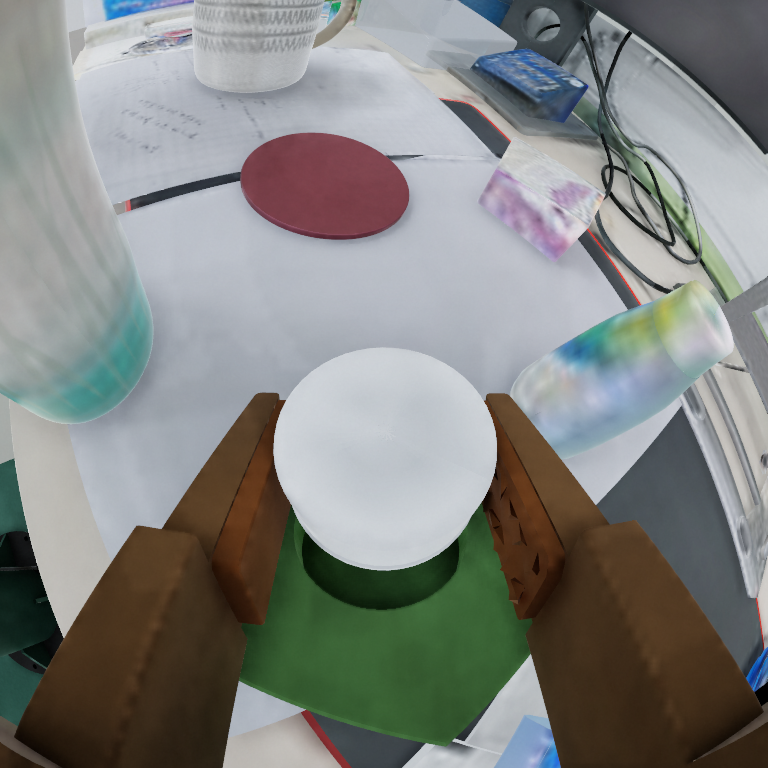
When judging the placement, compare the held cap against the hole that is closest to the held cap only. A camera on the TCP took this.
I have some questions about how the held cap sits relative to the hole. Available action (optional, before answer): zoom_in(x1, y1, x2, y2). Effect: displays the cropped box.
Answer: zoom_in(220, 320, 600, 700)
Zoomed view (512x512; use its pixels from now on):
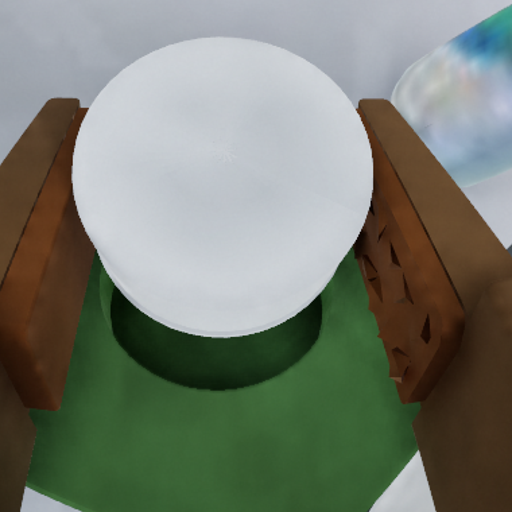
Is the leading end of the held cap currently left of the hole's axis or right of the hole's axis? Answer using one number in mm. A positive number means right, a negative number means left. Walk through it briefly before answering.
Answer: Leading end at [220, 212], hole at [216, 277]
Gap along the axis ≈ 16.3 mm
Pushed straight in, it lands at [219, 274]
Its miss has a component of 3.1 px right
Scale that way ≈ 6.91 px/mm
Offset = 3.1 / 6.91 = 0.4 mm
Answer: 0.4
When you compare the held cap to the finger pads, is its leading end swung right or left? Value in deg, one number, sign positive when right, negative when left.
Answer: 0
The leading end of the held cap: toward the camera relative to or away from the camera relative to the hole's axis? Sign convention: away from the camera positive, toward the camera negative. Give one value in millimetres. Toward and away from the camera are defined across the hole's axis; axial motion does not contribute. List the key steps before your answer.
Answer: Leading end at [220, 212], hole at [216, 277]
Gap along the axis ≈ 16.3 mm
Pushed straight in, it lands at [219, 274]
Its miss has a component of 3.5 px away from the camera
Scale that way ≈ 6.0 px/mm
Offset = 3.5 / 6.0 = 0.6 mm
Answer: 0.6
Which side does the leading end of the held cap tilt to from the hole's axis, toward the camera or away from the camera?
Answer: away
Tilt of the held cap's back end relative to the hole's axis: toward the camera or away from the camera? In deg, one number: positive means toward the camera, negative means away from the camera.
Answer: 14
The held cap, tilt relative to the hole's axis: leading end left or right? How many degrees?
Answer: left, 1°
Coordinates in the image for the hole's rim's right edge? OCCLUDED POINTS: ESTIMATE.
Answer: [332, 275]
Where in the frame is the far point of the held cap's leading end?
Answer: [222, 105]
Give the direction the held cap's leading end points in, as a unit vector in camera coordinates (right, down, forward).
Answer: [-0.02, 0.57, 0.82]
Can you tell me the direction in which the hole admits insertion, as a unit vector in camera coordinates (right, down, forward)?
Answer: [-0.01, 0.75, 0.66]
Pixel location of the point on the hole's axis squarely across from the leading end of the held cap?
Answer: [216, 216]
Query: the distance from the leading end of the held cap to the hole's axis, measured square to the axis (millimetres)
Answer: 0.7 mm
